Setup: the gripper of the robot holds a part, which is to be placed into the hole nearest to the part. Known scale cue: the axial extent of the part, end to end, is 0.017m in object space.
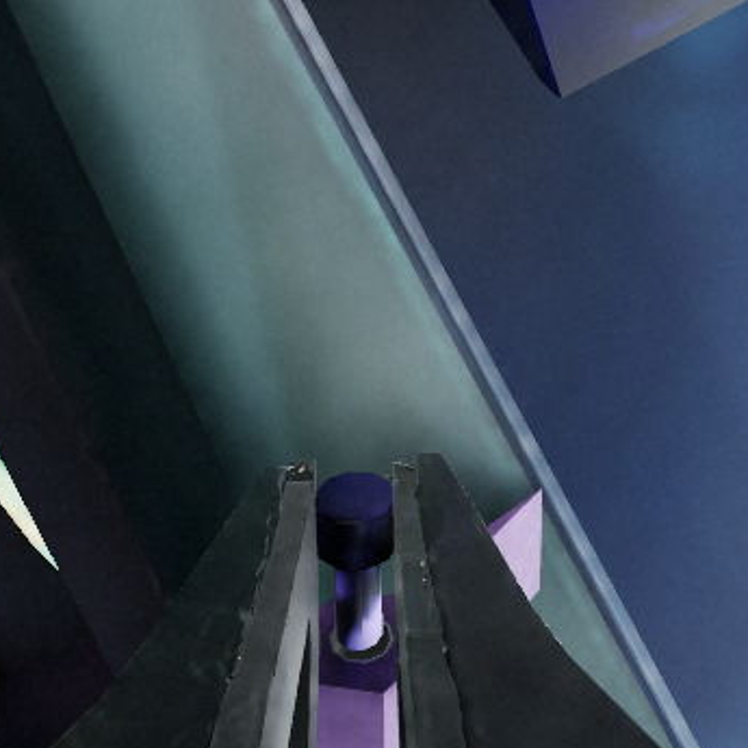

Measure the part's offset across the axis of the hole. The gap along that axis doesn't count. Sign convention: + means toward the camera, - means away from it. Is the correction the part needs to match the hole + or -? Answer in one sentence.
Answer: The correction is -.
